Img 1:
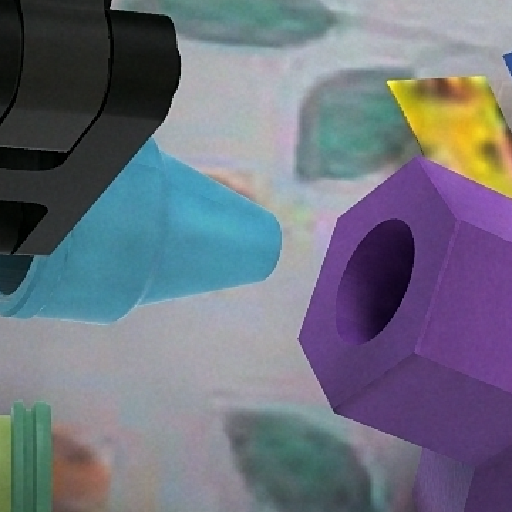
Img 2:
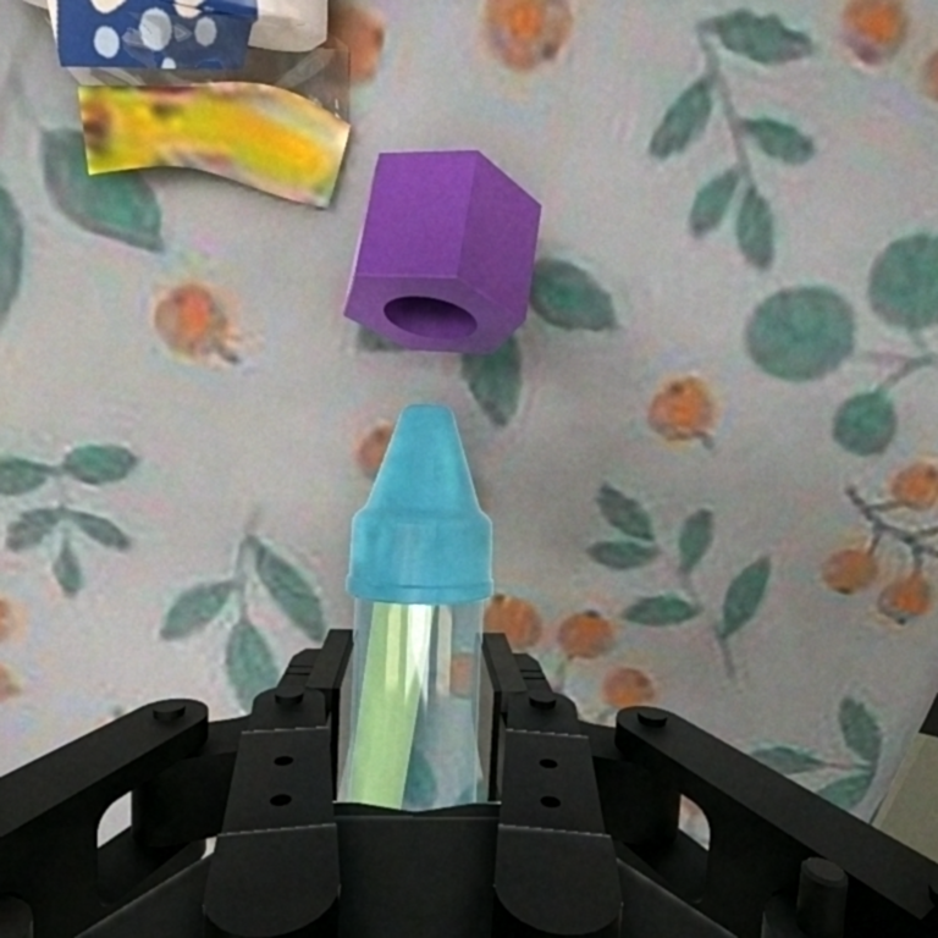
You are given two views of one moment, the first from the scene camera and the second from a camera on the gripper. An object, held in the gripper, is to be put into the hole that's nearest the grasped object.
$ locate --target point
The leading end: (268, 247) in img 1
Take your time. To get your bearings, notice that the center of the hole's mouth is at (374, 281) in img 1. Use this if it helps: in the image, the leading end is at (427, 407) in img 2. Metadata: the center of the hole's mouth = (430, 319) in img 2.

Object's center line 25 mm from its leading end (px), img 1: (123, 224)
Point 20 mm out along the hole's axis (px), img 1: (274, 239)
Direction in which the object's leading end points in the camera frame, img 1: [0.87, 0.13, 0.48]
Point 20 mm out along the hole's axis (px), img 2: (416, 399)
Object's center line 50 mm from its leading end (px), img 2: (418, 626)
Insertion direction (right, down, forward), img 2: [0.15, -0.96, 0.22]
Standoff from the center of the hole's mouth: 21.5 mm
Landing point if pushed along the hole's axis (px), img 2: (442, 320)
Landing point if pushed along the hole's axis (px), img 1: (376, 293)

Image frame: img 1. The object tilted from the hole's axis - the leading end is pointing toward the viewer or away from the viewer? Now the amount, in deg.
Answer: Toward, 1°

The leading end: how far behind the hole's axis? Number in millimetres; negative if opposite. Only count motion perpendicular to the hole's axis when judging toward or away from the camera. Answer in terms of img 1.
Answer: -2.3

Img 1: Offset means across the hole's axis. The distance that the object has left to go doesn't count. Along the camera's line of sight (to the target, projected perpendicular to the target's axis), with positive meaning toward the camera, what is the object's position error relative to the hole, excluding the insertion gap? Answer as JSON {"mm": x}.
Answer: {"mm": 2.3}

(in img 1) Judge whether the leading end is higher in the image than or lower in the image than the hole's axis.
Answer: Lower

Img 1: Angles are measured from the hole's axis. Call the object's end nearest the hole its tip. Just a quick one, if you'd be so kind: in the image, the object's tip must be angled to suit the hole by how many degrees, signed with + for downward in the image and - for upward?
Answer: +13°

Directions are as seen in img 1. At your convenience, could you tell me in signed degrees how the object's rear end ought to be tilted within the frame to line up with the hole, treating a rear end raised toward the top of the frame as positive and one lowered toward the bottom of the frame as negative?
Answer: +13°

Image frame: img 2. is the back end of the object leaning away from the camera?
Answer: yes

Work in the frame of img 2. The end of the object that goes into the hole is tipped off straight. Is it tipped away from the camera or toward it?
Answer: toward
